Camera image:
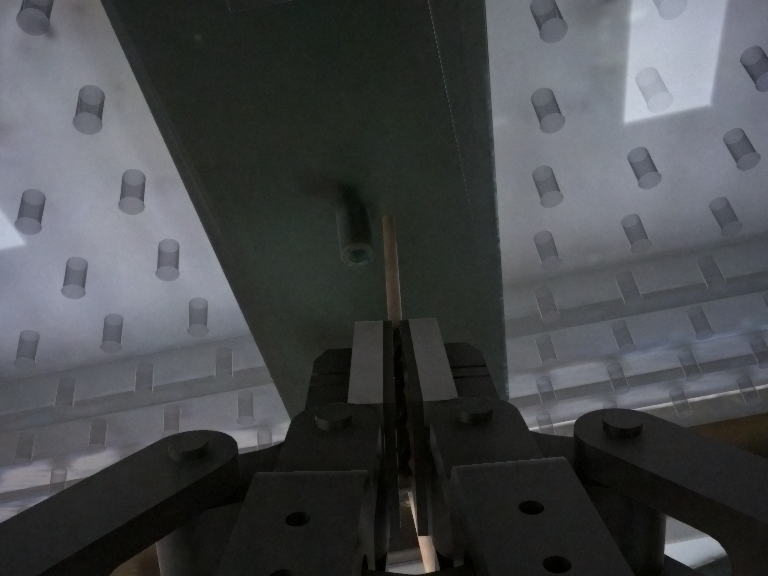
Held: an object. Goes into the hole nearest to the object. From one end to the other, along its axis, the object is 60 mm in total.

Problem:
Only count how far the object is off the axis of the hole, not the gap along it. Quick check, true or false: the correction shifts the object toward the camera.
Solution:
False

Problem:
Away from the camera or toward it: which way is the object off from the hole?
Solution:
toward

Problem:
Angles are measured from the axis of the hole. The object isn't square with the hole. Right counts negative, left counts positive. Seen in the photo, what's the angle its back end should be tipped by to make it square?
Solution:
-4°

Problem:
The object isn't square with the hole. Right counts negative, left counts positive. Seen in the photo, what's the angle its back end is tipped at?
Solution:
4°

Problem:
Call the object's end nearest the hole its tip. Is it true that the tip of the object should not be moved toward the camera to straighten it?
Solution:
No

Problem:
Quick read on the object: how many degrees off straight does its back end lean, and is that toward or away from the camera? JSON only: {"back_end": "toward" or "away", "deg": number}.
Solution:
{"back_end": "toward", "deg": 3}

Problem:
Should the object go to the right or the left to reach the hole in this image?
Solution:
The left

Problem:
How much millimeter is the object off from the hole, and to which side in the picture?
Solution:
7.7 mm to the right
